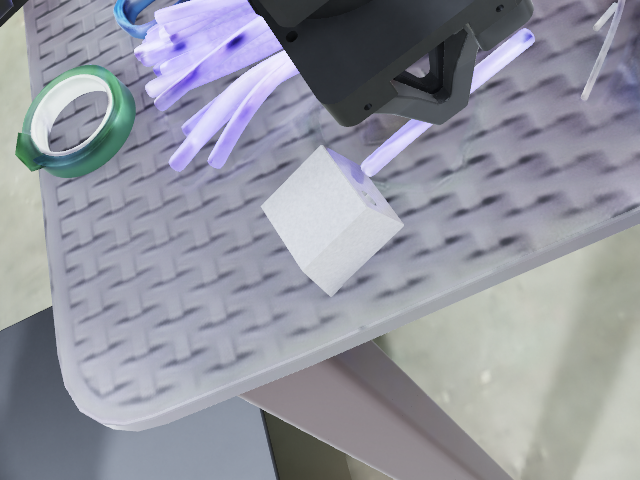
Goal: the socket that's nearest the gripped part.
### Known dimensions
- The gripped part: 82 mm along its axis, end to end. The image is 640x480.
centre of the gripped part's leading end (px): [363, 172]
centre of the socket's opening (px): [369, 198]
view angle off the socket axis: 77°
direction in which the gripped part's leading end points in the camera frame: [-0.75, 0.62, 0.21]
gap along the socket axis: 4.8 mm
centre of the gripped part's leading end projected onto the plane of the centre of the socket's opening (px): [355, 181]

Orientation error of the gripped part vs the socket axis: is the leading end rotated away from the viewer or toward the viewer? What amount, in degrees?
toward, 4°

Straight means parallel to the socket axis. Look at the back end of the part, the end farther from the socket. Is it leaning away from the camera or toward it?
Away

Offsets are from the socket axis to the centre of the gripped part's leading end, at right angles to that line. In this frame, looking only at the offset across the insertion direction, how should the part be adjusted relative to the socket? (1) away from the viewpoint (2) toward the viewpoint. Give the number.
2

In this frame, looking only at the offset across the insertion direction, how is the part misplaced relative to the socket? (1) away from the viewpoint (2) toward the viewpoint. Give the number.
1

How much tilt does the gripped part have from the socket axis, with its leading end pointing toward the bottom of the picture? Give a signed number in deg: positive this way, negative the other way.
-5

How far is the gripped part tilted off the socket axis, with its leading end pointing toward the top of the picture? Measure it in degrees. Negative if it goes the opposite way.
+5
